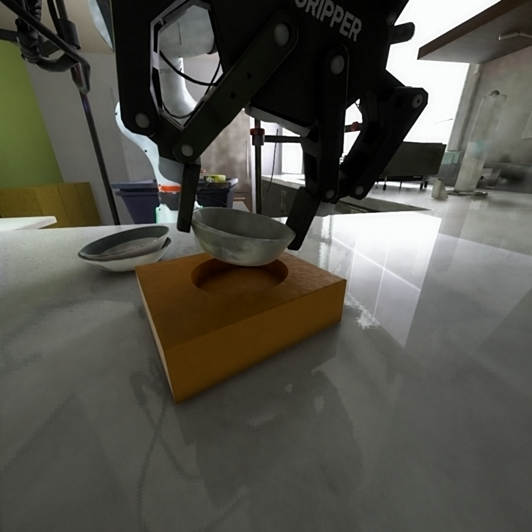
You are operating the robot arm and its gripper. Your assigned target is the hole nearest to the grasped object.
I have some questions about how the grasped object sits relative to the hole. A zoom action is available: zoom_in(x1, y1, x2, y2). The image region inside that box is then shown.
zoom_in(110, 150, 320, 360)
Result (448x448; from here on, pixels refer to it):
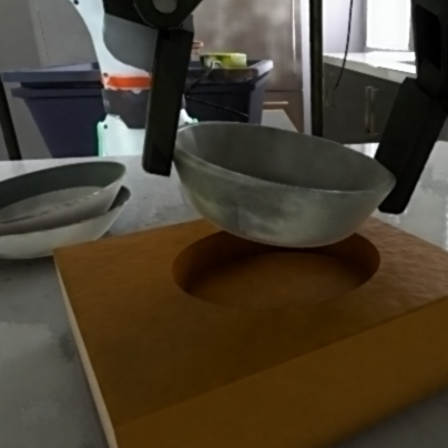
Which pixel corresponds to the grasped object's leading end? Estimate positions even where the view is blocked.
(273, 219)
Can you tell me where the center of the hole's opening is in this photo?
(278, 256)
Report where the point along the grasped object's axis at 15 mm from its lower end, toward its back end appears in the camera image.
(281, 175)
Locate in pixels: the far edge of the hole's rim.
(275, 221)
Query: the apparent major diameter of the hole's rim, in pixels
209
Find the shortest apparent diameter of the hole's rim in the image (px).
86
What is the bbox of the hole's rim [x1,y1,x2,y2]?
[171, 221, 379, 308]
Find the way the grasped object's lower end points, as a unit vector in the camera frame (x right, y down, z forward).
[-0.22, 0.89, 0.39]
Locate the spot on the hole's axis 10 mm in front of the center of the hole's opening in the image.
(276, 228)
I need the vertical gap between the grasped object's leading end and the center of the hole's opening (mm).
13.3
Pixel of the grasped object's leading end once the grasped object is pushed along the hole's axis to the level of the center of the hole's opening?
(275, 257)
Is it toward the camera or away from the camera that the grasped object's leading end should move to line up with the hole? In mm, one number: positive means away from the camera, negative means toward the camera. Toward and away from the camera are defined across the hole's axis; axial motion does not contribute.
+0.4
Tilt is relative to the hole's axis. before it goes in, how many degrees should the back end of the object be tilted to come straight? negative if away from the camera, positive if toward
-2°
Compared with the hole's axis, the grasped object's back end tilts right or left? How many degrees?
13° right
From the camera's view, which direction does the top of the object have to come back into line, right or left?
Left
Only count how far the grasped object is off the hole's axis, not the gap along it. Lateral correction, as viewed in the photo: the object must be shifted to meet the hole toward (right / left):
Right
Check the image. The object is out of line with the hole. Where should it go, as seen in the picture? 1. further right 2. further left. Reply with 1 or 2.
1
